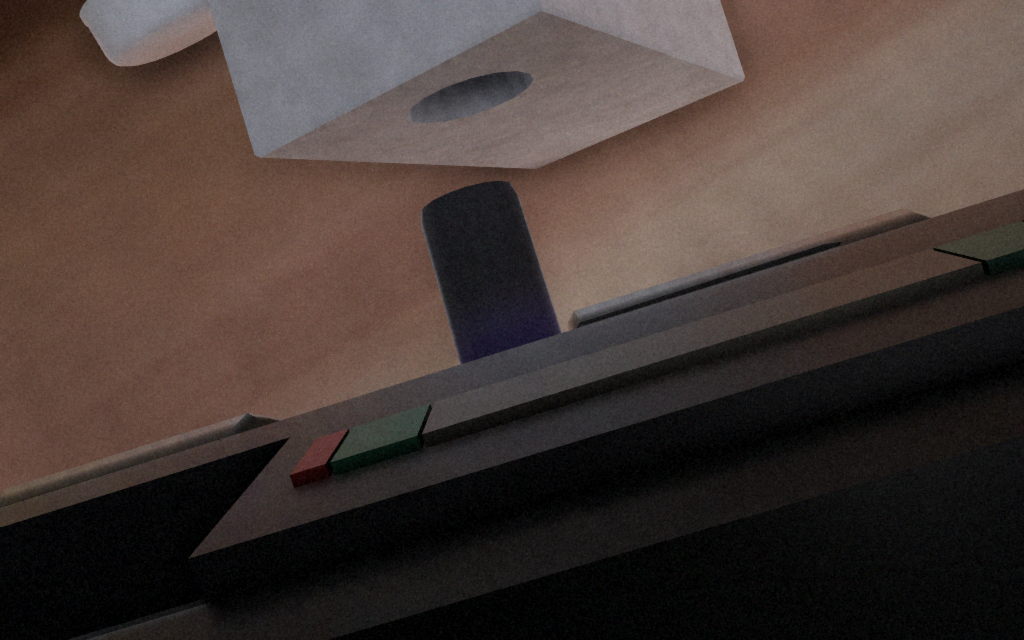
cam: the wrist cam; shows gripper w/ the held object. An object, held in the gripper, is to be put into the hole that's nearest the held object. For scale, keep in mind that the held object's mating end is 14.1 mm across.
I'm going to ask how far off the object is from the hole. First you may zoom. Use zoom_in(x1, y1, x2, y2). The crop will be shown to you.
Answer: zoom_in(270, 0, 620, 350)
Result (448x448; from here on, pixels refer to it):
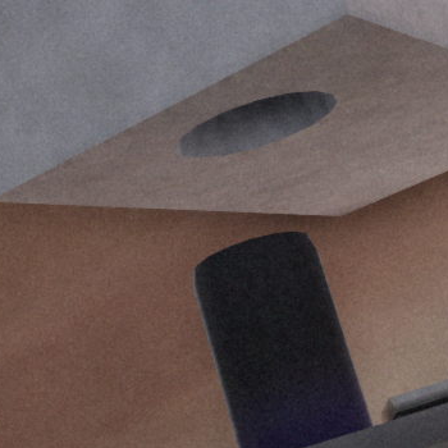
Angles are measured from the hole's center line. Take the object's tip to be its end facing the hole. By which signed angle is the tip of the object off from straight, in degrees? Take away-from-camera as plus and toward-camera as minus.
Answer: +5°
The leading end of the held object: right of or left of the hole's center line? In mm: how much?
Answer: 4.7 mm left
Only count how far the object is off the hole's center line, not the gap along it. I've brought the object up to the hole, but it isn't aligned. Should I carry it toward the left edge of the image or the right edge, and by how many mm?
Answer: The right edge, 4.7 mm
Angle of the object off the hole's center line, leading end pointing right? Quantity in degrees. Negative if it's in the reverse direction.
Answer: 0
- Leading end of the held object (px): (251, 255)
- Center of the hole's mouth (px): (256, 125)
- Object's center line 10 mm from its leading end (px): (279, 343)
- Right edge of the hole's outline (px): (337, 100)
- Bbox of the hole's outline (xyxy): [175, 90, 336, 158]
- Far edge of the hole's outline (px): (261, 146)
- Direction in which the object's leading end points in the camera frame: [-0.30, -0.95, 0.12]
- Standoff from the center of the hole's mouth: 13.3 mm
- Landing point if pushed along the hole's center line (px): (215, 138)
